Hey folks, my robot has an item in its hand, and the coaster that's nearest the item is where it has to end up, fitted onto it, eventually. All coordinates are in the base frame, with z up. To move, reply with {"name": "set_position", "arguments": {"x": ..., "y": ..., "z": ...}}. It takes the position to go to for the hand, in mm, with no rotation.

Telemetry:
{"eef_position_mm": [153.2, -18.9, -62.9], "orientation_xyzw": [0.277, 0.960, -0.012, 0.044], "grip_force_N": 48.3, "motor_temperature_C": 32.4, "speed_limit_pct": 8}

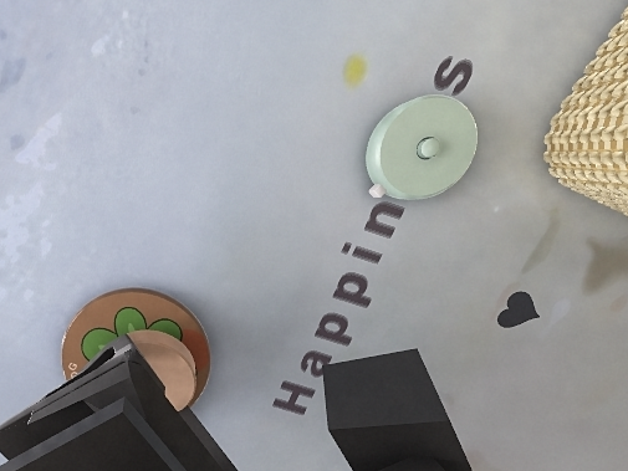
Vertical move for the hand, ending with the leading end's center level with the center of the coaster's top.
{"name": "set_position", "arguments": {"x": 153.2, "y": -18.9, "z": -68.7}}
